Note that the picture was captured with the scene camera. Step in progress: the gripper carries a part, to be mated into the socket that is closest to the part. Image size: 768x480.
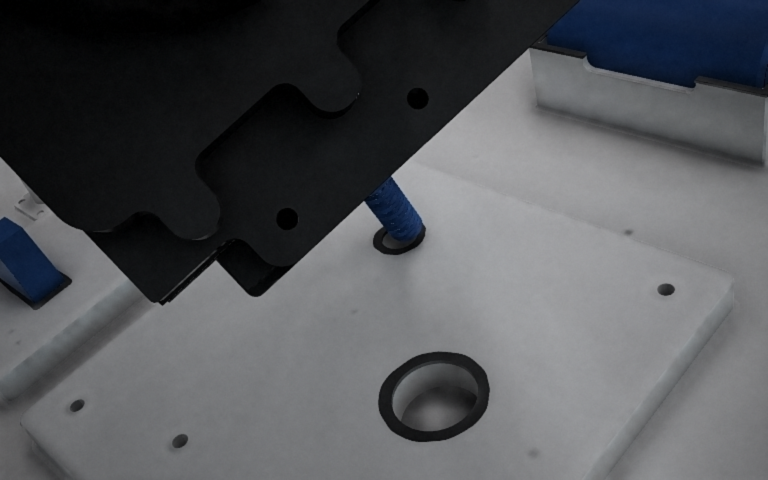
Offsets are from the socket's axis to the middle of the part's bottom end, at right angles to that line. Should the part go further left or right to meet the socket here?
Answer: left
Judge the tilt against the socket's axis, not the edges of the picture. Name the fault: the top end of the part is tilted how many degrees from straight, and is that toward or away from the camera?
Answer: 7.9 degrees toward the camera
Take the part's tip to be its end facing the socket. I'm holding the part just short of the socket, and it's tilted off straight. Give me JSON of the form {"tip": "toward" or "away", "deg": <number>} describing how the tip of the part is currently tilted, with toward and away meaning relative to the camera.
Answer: {"tip": "away", "deg": 7.9}
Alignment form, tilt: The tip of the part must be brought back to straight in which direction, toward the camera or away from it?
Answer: The tip must be brought back 7.9° toward the camera.
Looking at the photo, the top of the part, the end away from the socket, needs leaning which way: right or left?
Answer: right
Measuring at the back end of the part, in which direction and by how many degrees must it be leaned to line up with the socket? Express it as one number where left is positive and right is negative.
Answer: -14.5°
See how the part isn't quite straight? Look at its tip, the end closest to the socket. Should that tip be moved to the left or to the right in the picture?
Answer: Left
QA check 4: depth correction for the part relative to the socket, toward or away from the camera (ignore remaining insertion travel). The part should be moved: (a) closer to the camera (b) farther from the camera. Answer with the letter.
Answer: b
